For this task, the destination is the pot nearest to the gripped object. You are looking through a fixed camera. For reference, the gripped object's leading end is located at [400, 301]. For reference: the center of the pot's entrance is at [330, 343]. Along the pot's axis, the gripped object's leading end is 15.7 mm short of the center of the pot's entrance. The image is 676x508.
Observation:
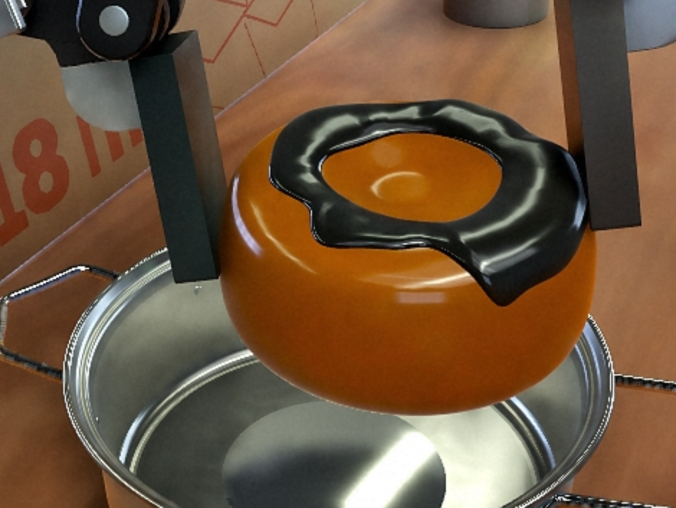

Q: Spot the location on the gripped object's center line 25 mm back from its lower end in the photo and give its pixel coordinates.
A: [405, 176]
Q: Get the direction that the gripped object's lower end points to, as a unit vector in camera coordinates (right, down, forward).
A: [0.06, 0.85, 0.52]
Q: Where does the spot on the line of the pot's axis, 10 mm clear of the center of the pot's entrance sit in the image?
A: [330, 298]
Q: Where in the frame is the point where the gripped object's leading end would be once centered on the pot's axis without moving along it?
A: [329, 272]
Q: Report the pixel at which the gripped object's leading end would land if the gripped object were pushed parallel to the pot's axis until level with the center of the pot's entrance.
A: [398, 375]
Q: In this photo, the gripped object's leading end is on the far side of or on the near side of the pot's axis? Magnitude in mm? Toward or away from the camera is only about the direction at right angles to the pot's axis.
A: Near side, 8.6 mm
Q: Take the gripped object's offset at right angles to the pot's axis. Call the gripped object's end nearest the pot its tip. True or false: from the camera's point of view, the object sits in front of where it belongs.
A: True
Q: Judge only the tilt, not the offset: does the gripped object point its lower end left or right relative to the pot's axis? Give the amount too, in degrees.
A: Left, 1°
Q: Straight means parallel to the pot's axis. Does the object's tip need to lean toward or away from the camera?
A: It needs to lean toward the camera.
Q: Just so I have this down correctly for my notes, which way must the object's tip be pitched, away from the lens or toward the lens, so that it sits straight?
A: Toward
